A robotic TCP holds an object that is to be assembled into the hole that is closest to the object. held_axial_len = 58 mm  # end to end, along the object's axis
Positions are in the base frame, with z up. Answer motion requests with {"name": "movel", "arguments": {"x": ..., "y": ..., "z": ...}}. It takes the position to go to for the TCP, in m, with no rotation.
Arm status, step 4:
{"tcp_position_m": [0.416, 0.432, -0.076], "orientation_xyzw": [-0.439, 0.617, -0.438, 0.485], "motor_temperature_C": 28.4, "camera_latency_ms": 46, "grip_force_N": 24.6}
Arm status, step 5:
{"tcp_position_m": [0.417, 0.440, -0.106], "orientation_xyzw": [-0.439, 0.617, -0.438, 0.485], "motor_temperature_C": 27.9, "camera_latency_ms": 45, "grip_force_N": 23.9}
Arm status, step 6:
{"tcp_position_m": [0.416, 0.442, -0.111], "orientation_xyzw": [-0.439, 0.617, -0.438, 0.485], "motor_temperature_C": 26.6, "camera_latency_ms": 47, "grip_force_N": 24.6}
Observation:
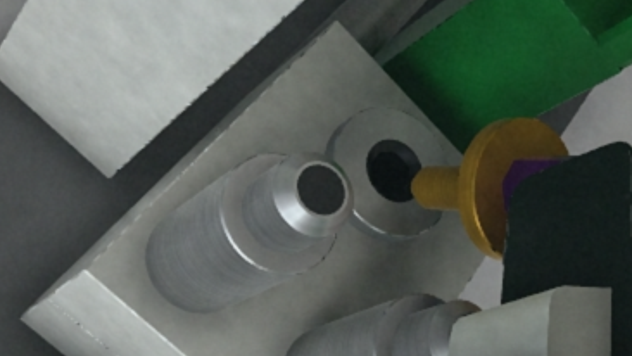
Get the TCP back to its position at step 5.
{"name": "movel", "arguments": {"x": 0.417, "y": 0.440, "z": -0.106}}
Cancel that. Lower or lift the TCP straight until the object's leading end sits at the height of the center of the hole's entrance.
{"name": "movel", "arguments": {"x": 0.416, "y": 0.442, "z": -0.118}}
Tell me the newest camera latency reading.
47 ms
